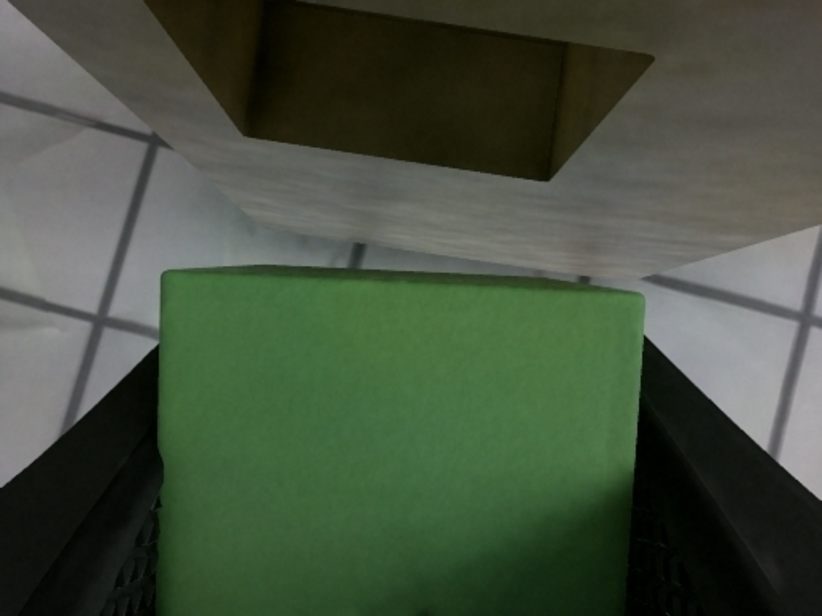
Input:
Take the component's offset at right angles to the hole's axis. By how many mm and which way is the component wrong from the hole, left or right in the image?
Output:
2.9 mm right
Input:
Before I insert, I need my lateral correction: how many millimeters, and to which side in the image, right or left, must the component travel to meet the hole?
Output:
2.9 mm, left
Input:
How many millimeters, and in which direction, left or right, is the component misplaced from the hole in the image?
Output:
2.9 mm, right
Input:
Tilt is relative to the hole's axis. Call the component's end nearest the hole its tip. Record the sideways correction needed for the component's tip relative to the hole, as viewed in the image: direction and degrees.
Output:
Right, 6°
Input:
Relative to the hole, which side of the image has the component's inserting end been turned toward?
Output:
Left
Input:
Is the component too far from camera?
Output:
Yes
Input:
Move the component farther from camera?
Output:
No
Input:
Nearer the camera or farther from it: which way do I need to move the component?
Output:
Nearer the camera.
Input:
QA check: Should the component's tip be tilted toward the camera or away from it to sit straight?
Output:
The tip should be tilted 7° away from the camera.
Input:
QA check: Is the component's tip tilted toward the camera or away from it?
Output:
The tip is tilted 7° toward the camera.
